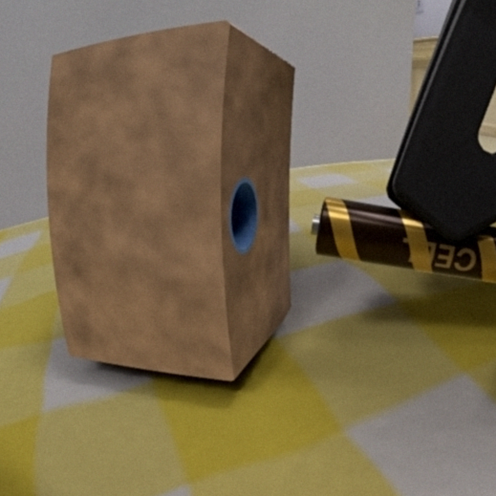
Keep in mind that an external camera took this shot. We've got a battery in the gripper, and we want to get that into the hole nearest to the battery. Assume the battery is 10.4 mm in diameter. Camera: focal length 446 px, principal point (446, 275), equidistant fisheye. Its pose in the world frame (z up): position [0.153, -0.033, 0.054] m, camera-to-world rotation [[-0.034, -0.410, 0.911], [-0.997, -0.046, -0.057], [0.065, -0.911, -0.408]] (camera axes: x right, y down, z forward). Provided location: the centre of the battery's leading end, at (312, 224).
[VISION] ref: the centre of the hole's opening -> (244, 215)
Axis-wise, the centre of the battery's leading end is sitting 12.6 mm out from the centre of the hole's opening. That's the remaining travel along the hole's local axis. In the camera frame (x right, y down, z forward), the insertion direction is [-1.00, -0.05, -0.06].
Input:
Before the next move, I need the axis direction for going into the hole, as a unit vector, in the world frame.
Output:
[0.00, 1.00, 0.00]
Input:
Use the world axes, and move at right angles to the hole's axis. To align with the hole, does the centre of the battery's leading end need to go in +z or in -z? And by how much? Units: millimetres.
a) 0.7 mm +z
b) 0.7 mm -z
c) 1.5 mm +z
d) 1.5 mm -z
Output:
c
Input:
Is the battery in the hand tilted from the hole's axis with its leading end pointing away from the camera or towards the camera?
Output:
Towards
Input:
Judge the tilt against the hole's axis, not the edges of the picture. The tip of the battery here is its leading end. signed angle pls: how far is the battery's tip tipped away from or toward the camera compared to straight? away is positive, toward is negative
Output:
-11°
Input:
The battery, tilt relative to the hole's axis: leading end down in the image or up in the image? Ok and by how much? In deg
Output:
7 degrees up
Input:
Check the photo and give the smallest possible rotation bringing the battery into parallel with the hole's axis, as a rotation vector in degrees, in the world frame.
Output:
[-10, 0, -8]
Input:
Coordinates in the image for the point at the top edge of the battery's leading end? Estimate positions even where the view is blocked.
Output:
(317, 196)
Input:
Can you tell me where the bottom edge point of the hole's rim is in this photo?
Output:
(243, 249)
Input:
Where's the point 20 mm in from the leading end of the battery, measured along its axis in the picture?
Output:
(423, 242)
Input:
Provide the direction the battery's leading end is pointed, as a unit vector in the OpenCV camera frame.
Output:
[-0.95, -0.15, -0.26]
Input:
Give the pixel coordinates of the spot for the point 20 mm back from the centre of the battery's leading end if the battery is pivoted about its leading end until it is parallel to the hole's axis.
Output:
(427, 229)
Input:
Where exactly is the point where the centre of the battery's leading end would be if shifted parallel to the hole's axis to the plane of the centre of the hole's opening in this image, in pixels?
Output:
(246, 222)
